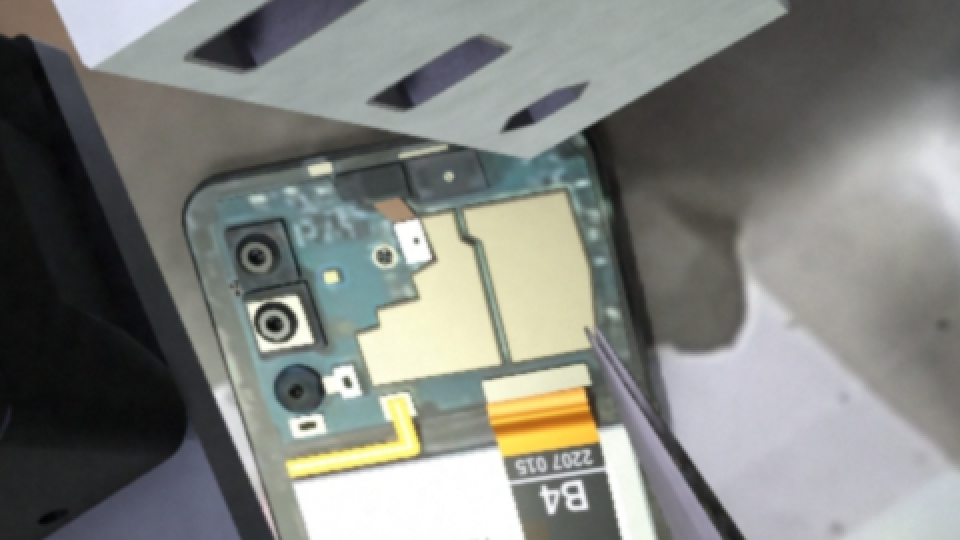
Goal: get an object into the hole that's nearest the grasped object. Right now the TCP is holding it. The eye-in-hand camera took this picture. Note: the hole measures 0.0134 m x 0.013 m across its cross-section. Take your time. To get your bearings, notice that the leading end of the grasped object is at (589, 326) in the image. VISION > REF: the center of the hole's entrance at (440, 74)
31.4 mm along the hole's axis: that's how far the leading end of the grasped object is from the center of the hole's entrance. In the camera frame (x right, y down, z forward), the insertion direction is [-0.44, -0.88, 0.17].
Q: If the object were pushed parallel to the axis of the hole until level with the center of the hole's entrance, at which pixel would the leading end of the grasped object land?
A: (462, 80)
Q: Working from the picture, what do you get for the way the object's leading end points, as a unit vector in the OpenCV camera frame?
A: [-0.46, -0.86, 0.21]
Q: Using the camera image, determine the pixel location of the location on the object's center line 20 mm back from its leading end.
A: (678, 487)
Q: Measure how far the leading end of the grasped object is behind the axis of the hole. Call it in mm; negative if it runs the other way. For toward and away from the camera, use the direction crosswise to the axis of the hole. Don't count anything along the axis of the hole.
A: 6.9
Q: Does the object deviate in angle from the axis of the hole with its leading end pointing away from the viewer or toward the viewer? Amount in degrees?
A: Away, 2°
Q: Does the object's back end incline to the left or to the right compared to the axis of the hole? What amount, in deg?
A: Right, 1°
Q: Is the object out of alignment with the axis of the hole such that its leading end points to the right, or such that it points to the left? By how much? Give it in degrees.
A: Left, 1°
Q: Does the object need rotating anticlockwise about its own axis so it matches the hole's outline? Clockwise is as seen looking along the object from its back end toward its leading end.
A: No
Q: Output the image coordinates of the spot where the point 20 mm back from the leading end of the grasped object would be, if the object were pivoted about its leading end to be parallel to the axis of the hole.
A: (674, 490)
